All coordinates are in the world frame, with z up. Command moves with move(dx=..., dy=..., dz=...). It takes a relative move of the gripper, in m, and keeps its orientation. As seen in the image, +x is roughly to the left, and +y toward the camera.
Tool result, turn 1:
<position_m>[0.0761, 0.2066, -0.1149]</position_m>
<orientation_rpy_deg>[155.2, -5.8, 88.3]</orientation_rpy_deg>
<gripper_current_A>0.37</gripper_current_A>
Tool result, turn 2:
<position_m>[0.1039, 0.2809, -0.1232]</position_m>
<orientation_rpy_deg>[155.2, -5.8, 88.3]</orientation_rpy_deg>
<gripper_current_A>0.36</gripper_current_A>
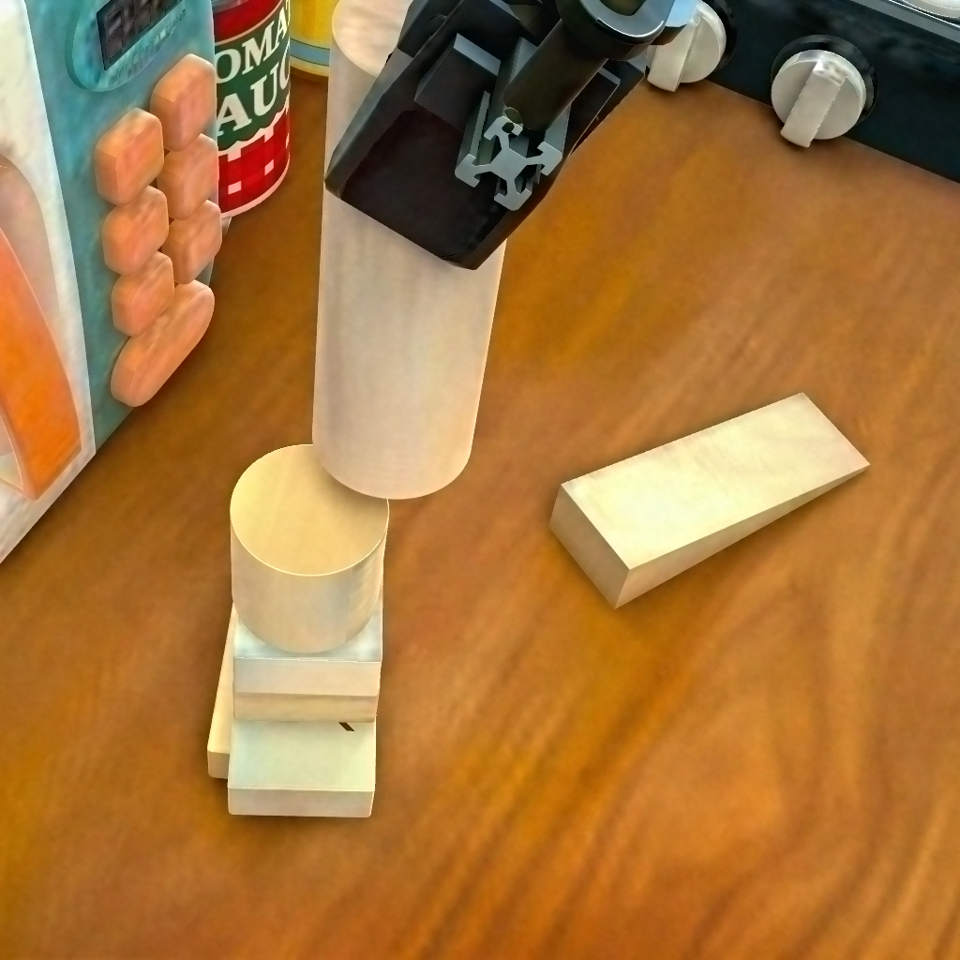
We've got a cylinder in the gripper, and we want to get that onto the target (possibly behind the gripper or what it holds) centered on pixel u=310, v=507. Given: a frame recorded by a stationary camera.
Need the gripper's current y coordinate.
0.2809
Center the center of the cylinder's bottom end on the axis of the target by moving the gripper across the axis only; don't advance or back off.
move(dx=0.0128, dy=0.0129, dz=0.0000)
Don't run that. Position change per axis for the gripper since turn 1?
[0.0278, 0.0743, -0.0083]
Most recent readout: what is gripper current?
0.36 A
